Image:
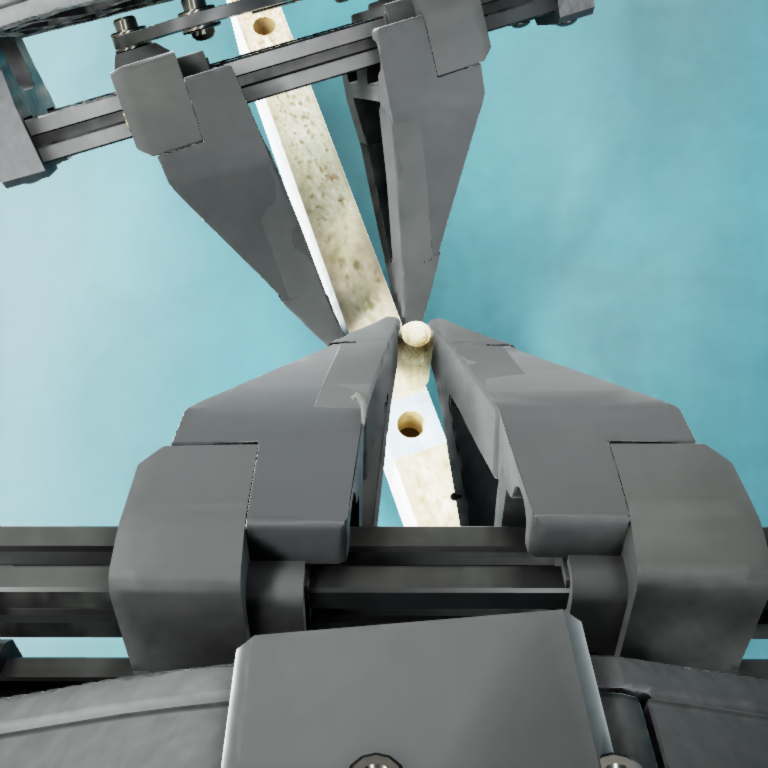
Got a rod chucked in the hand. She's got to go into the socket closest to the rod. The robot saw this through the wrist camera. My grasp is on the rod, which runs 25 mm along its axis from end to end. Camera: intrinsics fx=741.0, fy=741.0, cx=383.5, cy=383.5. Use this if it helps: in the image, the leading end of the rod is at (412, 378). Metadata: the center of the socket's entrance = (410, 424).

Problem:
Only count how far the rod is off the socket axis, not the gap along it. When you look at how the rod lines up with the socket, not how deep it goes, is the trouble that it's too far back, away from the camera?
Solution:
Yes
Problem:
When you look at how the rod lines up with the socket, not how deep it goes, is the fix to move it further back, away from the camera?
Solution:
No
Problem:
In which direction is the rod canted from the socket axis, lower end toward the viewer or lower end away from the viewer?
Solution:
toward
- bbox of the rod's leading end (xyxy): [396, 364, 428, 393]
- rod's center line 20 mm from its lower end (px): (415, 343)
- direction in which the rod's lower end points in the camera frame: [0.00, 0.39, 0.92]
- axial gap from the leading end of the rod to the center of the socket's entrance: 32.4 mm
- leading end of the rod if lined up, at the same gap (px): (414, 388)
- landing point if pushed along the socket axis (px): (409, 416)
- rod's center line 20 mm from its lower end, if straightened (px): (415, 348)
